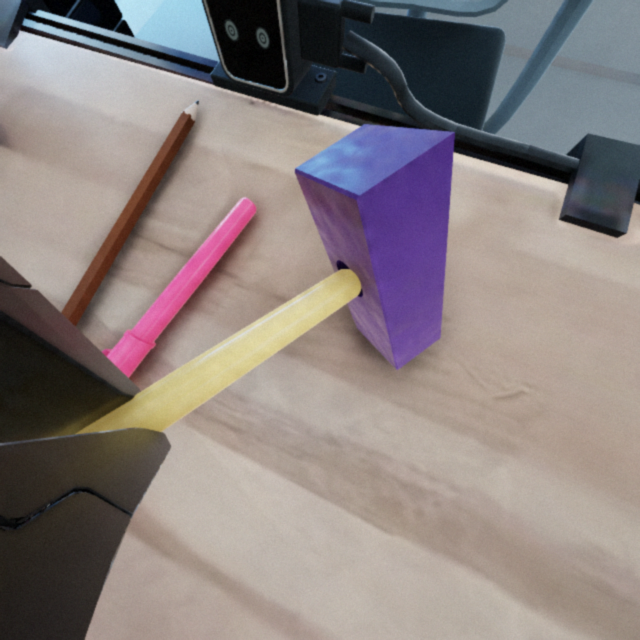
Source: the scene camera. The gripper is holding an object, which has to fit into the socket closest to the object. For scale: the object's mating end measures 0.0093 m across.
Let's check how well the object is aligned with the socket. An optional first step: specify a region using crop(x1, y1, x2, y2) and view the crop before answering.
crop(260, 210, 400, 350)
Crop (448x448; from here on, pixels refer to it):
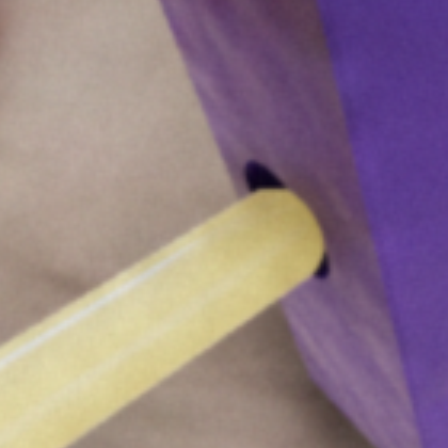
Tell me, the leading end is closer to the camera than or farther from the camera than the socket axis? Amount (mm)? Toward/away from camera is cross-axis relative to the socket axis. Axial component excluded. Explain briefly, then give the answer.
Leading end at [295, 226], socket at [285, 220]
Gap along the axis ≈ 1.4 mm
Pushed straight in, it lands at [307, 217]
Its miss has a component of 19.4 px closer to the camera
Scale that way ≈ 3.0 px/mm
Offset = 19.4 / 3.0 = 6.5 mm
So: 6.5 mm closer
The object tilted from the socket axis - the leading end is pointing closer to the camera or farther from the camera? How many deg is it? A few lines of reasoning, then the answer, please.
If it were straight, the object would be seen about 74° from end-on
It's seen about 62° from end-on
Its back end leans 74 - 62 = 12° closer to the camera, so its leading end points farther from the camera
So: 12 degrees farther
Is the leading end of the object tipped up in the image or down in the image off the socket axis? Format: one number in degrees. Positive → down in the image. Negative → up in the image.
2
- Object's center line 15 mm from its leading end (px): [162, 312]
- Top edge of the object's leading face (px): [268, 184]
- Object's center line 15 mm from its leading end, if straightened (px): [159, 320]
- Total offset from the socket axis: 6.6 mm
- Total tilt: 12 degrees
